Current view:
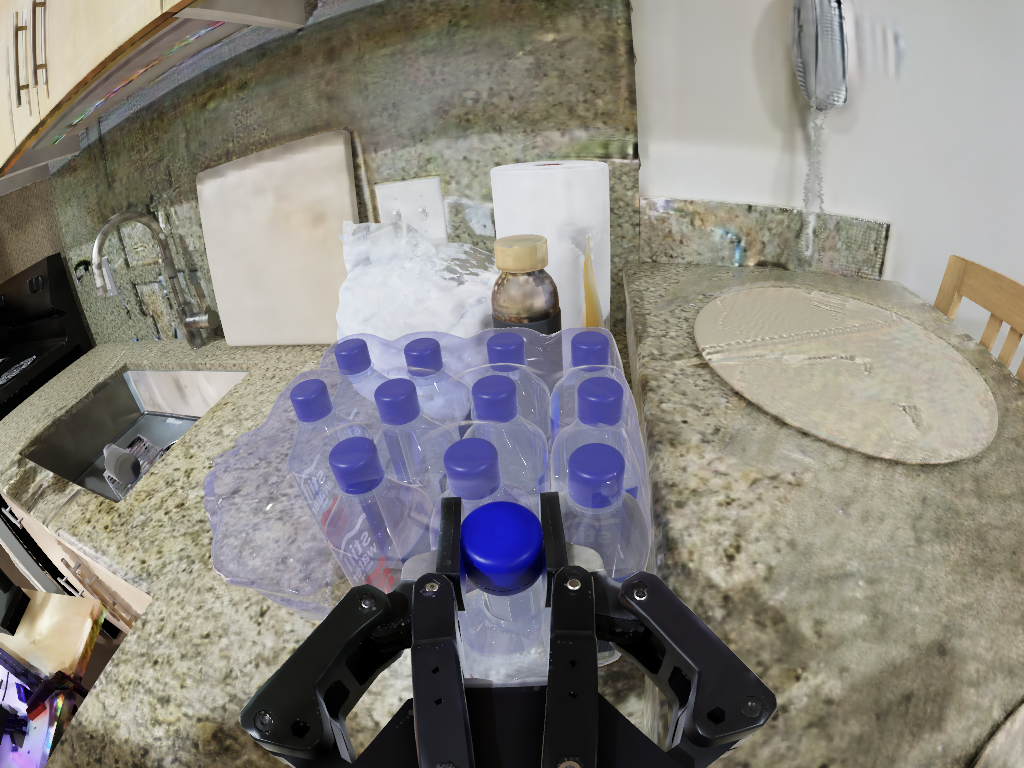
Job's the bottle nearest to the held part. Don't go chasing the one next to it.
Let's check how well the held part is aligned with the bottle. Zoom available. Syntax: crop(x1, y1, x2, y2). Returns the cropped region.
crop(440, 460, 590, 610)
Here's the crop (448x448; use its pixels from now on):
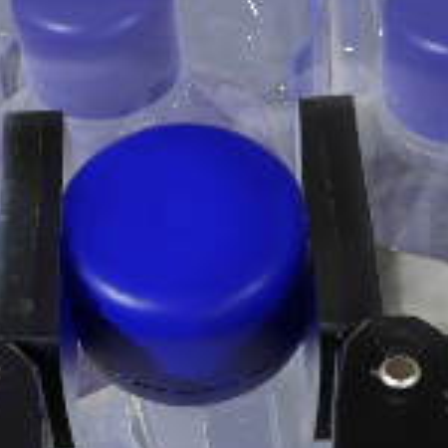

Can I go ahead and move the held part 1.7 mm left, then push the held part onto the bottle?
Not yet. That move goes the wrong way. Swing the held part's rear end 6° away from the camera, pivoting on its leading end. Shift the held part 1.7 mm right. Then slide it straight on.
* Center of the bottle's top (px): [211, 342]
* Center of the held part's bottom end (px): [191, 303]
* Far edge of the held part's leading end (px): [177, 208]
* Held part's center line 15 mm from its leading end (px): [182, 237]
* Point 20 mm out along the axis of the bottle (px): [197, 247]
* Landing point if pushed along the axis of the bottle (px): [198, 343]
